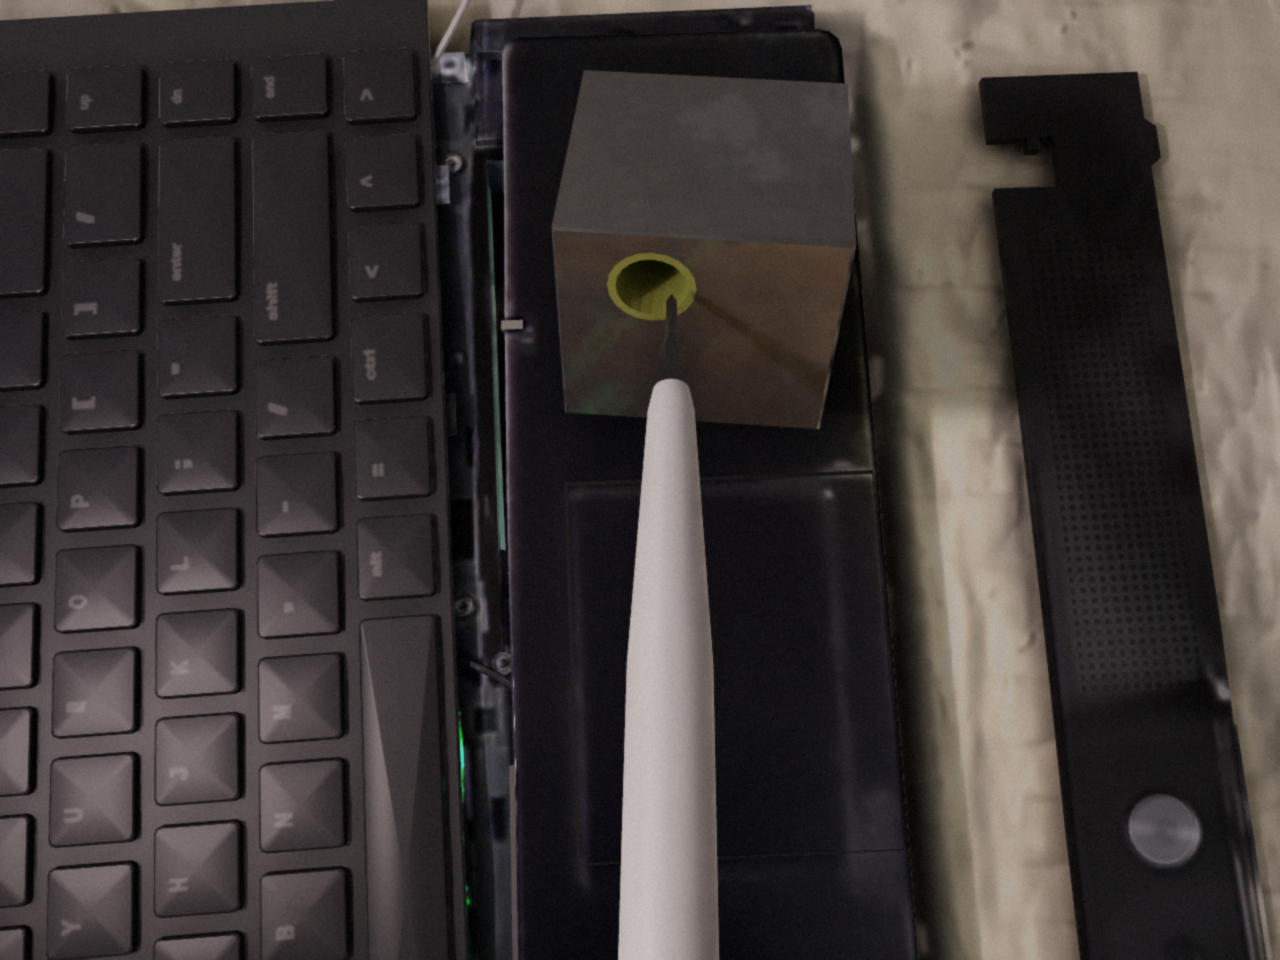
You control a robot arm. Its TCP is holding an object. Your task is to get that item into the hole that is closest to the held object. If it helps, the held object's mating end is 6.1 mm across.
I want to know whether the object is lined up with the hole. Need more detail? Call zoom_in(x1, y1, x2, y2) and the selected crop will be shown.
zoom_in(580, 200, 810, 430)
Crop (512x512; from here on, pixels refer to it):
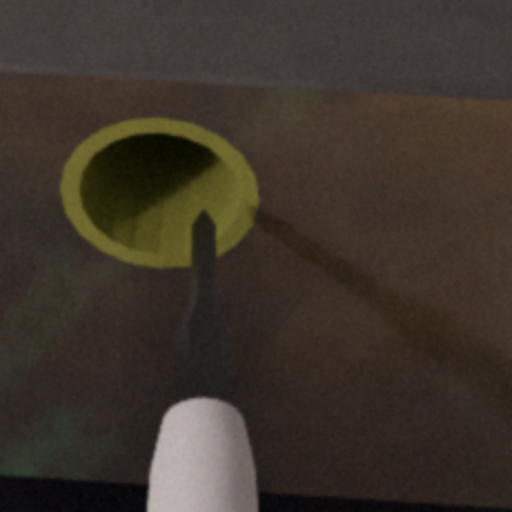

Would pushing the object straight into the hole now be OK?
Not yet. Tilt the object's rear end 4° left and 2° closer to the camera, pivoting on its leading end. Move the object 3.2 mm left and 1.8 mm farther from the camera. Then slide it straight in.
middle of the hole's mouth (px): [159, 195]
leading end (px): [204, 208]
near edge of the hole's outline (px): [165, 133]
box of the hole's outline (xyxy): [79, 132, 240, 254]
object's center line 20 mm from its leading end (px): [202, 433]
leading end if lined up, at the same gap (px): [156, 223]
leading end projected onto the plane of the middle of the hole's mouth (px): [206, 180]
